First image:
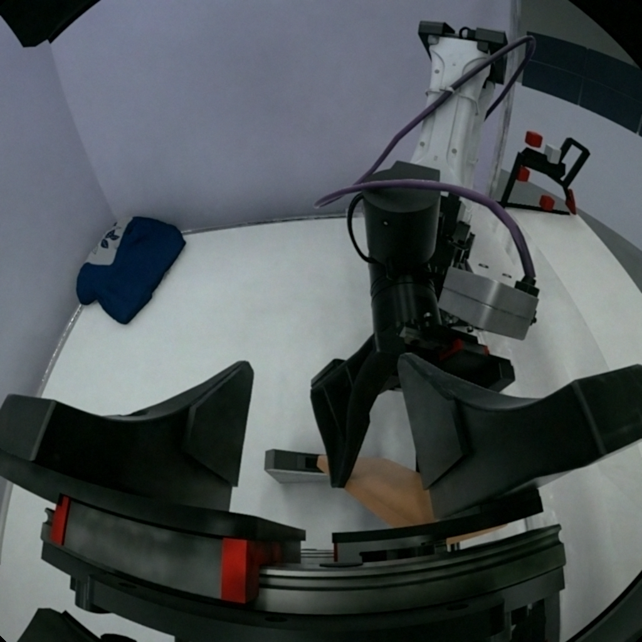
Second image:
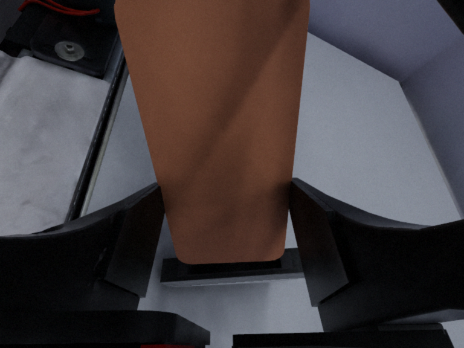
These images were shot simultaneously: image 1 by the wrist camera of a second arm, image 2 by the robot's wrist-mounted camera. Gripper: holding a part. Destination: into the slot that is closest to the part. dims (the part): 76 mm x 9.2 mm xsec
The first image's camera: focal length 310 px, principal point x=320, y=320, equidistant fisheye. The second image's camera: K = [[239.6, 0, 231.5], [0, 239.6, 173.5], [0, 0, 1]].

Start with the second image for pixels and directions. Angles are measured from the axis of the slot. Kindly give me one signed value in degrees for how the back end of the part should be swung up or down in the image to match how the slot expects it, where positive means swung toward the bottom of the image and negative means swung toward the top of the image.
+23°
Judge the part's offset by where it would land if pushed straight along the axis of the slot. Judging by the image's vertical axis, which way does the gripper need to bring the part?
Up
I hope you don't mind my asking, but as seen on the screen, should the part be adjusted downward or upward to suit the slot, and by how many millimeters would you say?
Upward, 1.3 mm
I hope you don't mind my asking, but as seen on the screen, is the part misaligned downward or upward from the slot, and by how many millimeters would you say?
Downward, 1.3 mm
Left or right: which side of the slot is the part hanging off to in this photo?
right
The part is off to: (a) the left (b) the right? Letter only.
b
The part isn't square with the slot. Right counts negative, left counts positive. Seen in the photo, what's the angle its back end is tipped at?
-6°
